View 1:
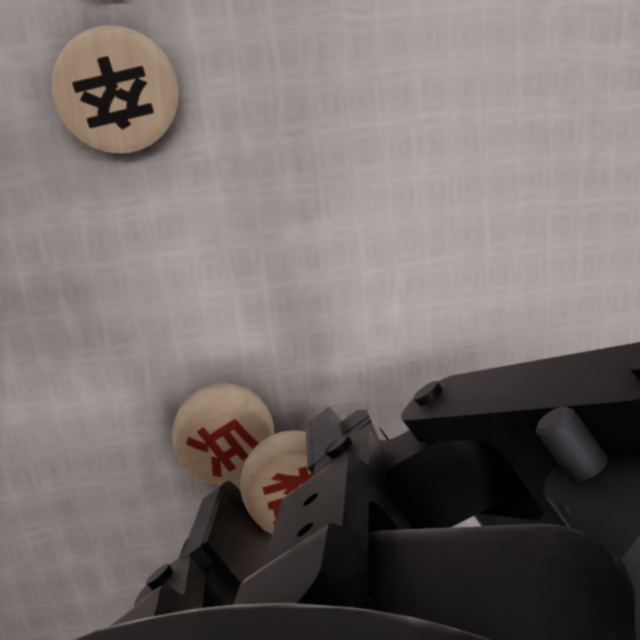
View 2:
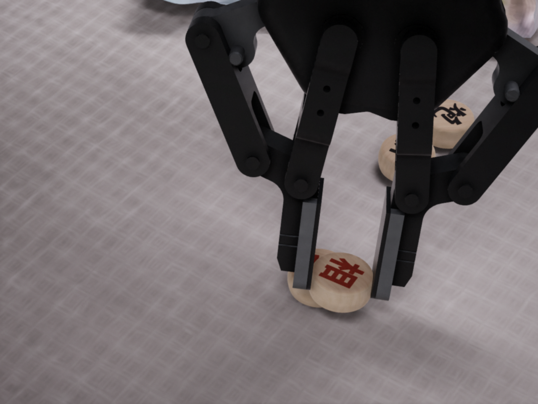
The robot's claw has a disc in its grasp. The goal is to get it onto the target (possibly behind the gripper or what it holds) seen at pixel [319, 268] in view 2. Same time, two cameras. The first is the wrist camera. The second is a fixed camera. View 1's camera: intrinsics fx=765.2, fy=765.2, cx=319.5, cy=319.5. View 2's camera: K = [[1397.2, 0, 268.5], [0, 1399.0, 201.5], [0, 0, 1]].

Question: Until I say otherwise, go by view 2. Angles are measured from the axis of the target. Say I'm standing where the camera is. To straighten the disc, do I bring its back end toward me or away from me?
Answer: Toward

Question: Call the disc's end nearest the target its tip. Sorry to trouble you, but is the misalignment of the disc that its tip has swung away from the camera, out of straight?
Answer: No

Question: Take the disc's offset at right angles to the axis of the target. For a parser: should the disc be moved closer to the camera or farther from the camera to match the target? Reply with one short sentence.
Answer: It should be moved farther from the camera.

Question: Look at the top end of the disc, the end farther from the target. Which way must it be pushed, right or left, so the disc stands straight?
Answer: Left

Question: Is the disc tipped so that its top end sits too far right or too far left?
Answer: right

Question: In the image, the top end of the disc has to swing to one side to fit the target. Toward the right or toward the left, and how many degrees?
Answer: Toward the left, 3°

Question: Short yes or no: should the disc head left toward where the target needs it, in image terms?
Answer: Yes
